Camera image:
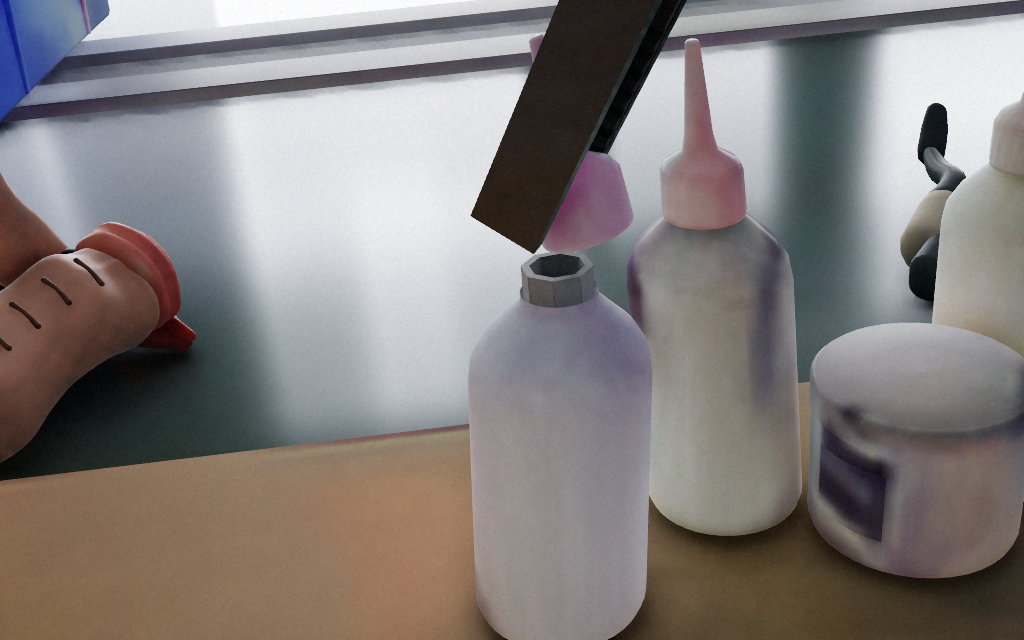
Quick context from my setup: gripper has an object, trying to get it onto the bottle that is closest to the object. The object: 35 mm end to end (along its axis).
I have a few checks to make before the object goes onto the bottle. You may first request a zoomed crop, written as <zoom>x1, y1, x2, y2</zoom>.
<zoom>400, 0, 770, 370</zoom>
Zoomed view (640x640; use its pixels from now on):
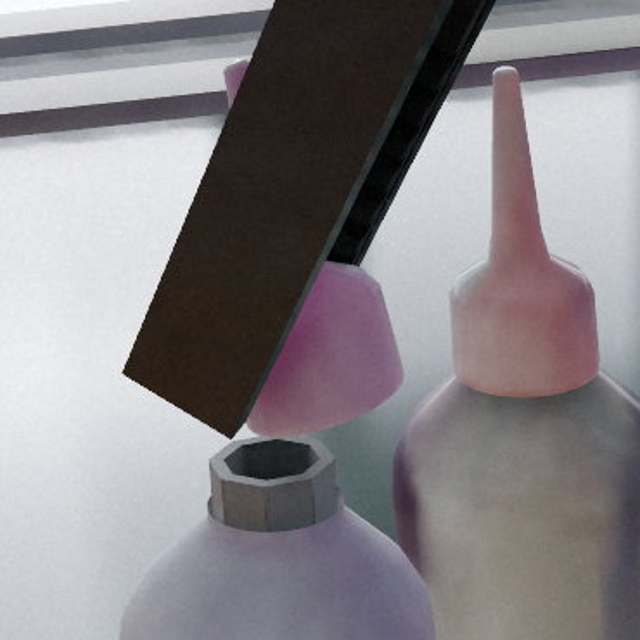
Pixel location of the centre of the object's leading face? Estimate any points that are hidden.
(326, 406)
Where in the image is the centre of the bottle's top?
(271, 458)
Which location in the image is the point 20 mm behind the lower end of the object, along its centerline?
(273, 214)
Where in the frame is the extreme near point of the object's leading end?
(326, 431)
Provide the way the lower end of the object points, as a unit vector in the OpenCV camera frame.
[0.28, 0.90, 0.33]
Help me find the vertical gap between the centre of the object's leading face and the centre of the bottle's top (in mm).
4.9 mm
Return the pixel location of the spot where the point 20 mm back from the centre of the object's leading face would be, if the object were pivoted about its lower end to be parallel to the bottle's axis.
(315, 214)
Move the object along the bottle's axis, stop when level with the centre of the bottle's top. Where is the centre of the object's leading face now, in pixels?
(328, 450)
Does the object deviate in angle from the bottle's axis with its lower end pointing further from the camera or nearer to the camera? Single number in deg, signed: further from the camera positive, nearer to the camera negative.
-8
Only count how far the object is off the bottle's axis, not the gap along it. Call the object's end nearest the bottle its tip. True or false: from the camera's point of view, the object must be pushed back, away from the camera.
False
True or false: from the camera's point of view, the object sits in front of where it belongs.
False
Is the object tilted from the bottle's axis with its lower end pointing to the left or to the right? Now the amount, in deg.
Right, 11°
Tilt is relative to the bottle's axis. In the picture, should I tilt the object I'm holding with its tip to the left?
Yes
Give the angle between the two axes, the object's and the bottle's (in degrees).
14°
